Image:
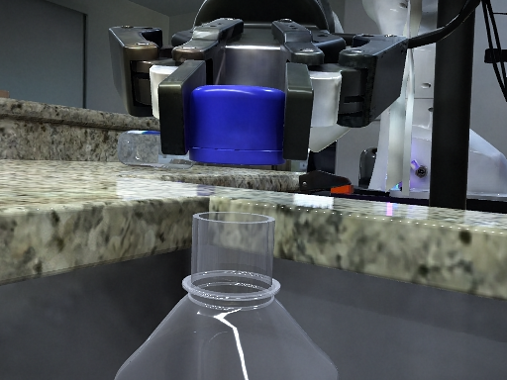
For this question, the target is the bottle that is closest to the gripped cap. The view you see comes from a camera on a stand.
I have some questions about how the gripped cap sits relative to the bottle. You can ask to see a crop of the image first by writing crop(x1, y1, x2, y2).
crop(150, 70, 350, 270)
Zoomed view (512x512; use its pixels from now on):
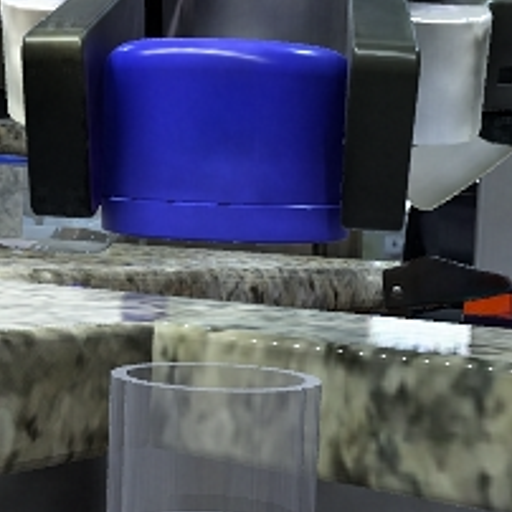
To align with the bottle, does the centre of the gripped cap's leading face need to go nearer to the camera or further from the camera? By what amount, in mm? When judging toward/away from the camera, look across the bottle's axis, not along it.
Can't tell exactly from this view: probably between 6.0 mm nearer and 4.0 mm further. A closer look or another angle would help.
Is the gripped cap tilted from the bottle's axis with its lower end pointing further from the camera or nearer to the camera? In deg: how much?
Further, 3°
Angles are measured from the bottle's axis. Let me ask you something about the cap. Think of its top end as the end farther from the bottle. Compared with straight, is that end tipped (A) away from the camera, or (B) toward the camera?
B
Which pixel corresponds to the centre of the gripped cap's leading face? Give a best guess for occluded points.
(225,233)
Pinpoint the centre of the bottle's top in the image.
(216,376)
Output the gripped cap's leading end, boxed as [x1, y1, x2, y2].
[100, 225, 347, 244]
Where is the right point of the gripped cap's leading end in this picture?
(347,238)
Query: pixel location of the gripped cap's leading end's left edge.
(101,229)
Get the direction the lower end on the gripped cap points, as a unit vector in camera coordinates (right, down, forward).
[-0.04, 0.99, 0.13]
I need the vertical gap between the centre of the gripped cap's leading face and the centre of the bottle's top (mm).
17.0 mm
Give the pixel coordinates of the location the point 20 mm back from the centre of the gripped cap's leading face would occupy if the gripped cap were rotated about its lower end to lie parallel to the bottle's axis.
(233,67)
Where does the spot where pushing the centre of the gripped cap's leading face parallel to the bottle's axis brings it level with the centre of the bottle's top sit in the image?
(218,372)
